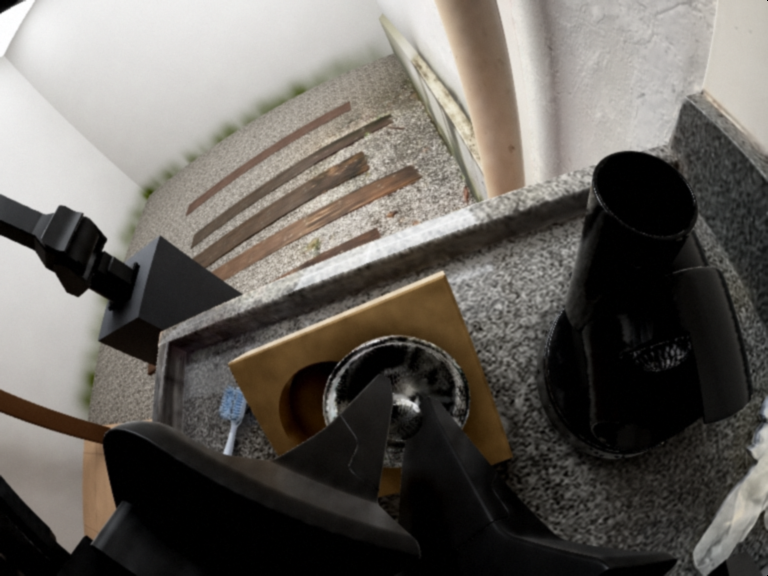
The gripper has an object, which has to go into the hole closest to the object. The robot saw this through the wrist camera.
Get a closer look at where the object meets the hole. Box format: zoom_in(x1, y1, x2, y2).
zoom_in(190, 160, 590, 560)
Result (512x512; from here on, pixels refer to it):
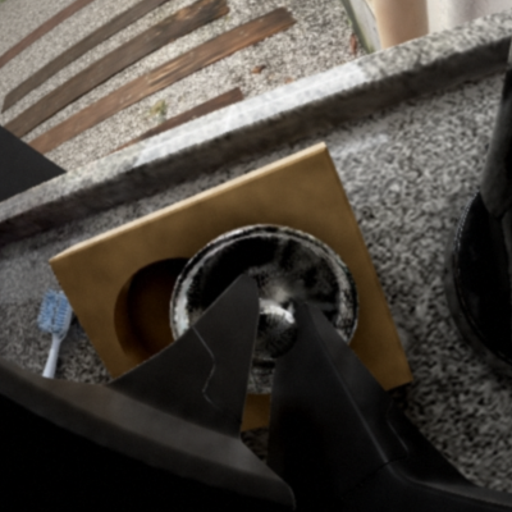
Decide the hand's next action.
Swing the object's rear end 9 degrees left and 4 degrees away from the camera, pivoting on its leading end. Shift the object 15.1 mm left and 19.4 mm away from the camera. Then push it straight in.
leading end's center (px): (263, 304)
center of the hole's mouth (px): (190, 334)
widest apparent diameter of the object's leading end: 169 px
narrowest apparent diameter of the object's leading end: 150 px
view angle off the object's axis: 26 degrees
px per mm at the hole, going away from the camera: 2.9
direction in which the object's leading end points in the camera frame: [-0.04, -0.10, 0.99]
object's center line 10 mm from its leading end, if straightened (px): (259, 323)
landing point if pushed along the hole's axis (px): (265, 296)
